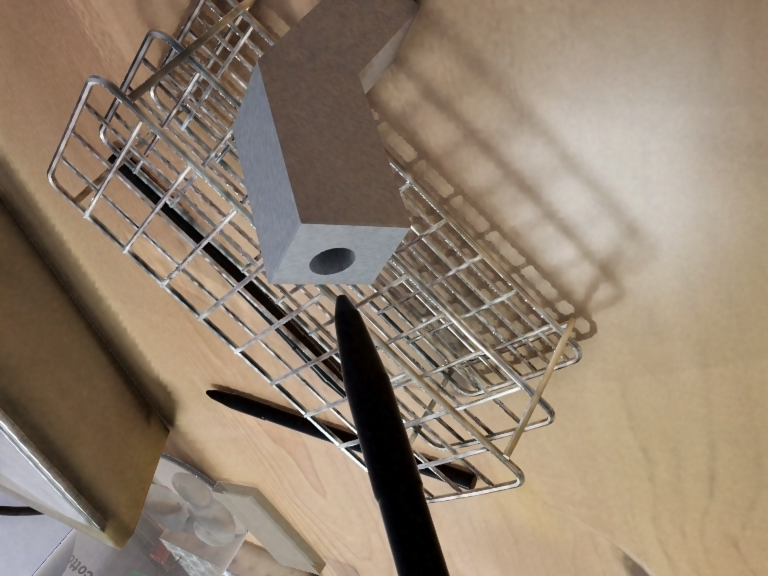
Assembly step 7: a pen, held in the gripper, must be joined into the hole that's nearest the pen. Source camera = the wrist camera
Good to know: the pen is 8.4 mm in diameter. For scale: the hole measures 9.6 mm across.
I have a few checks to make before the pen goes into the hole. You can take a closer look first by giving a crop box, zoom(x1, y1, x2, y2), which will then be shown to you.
zoom(180, 200, 490, 510)
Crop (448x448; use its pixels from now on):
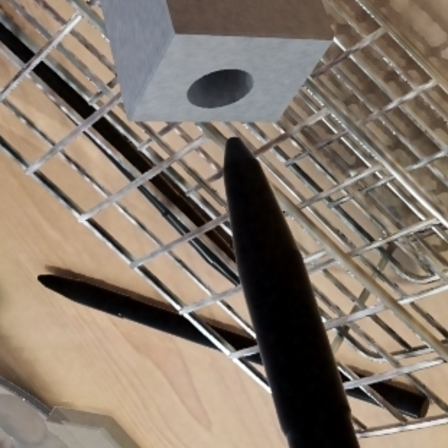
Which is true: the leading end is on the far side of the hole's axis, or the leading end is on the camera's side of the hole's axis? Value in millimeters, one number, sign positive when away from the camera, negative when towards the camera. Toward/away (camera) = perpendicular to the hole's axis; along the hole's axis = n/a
-2.3
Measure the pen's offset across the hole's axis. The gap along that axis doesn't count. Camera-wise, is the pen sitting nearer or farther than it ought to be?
nearer
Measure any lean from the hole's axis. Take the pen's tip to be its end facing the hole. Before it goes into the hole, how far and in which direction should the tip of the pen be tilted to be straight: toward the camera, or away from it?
5° toward the camera
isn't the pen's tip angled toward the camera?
no
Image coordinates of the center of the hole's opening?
(220, 89)
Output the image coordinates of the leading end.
(232, 139)
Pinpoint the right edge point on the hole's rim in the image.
(253, 79)
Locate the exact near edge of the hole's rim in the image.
(215, 70)
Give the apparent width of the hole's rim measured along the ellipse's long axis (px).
69 px
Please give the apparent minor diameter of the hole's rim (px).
36 px
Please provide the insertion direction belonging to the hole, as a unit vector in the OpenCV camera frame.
[-0.26, -0.83, 0.49]
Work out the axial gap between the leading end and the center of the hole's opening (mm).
9.7 mm
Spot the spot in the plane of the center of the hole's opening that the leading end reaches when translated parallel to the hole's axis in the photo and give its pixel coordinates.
(216, 80)
